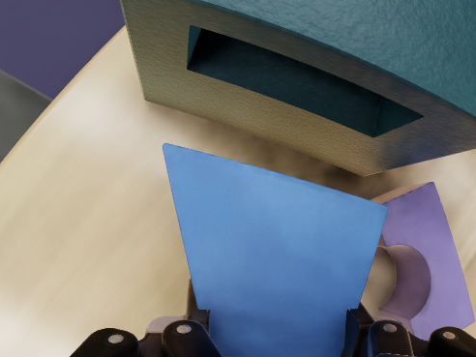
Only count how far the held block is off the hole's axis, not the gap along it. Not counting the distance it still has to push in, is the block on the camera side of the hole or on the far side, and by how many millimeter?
On the far side, 10.4 mm.

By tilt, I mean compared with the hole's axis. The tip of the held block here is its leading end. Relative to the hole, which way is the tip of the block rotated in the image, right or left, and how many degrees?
Left, 2.3 degrees

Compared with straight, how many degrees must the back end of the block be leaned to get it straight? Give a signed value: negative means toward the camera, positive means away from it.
-7.8°
